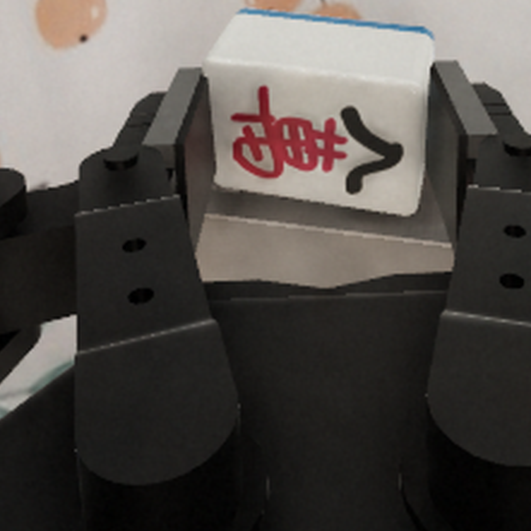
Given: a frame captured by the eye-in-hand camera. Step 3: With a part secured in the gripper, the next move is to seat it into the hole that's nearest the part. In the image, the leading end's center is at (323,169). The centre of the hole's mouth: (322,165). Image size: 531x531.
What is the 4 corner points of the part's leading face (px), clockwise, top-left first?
(246,125), (427,150), (415,220), (212,189)
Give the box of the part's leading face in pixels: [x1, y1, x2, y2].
[212, 125, 427, 220]
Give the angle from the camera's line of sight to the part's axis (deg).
48.7°
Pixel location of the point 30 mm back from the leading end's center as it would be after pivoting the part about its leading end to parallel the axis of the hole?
(325,50)
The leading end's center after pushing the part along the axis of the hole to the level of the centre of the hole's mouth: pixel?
(323,173)
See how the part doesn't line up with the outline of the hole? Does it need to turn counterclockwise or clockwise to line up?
counterclockwise
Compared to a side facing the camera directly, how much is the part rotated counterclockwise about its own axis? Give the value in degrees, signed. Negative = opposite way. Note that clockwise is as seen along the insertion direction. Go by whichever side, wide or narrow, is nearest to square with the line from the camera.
-14.4
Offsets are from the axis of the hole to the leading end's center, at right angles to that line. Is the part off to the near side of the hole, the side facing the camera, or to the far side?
near
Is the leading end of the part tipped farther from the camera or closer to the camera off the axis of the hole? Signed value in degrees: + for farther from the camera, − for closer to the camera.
0.7
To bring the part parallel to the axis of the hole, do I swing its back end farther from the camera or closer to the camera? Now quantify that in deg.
Farther, 0.7°
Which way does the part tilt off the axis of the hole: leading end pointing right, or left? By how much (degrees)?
Right, 1.3°
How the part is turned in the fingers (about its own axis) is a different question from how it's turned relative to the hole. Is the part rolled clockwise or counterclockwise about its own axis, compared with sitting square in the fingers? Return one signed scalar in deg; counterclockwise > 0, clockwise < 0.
-15.0
